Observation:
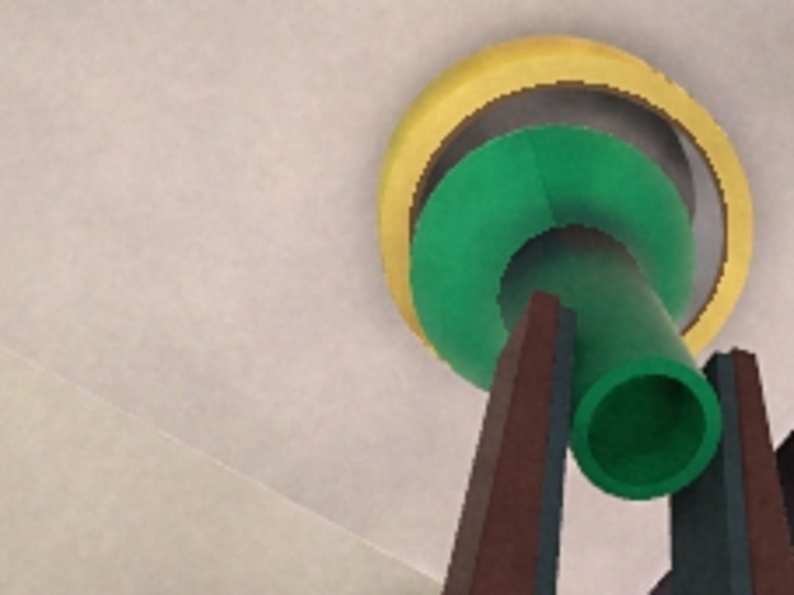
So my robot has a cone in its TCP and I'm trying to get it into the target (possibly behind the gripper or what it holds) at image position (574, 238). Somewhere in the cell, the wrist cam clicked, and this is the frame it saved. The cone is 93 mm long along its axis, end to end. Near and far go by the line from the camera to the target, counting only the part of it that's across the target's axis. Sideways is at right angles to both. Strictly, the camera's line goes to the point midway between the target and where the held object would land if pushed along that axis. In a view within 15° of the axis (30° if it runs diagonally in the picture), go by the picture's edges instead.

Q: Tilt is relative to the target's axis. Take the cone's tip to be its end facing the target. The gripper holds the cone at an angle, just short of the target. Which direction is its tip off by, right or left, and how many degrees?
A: Left, 2 degrees

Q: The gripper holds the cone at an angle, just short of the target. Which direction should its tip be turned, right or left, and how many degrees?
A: Right, 2 degrees

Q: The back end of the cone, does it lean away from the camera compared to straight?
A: No

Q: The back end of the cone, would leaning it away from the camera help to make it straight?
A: Yes

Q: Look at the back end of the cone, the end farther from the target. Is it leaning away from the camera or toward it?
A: Toward it

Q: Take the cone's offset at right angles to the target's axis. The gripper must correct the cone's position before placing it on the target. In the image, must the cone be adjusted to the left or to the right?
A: To the right

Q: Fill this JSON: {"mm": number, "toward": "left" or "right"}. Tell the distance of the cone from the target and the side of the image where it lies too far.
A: {"mm": 7, "toward": "left"}

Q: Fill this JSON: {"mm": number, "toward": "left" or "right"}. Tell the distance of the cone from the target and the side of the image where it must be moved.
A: {"mm": 7, "toward": "right"}
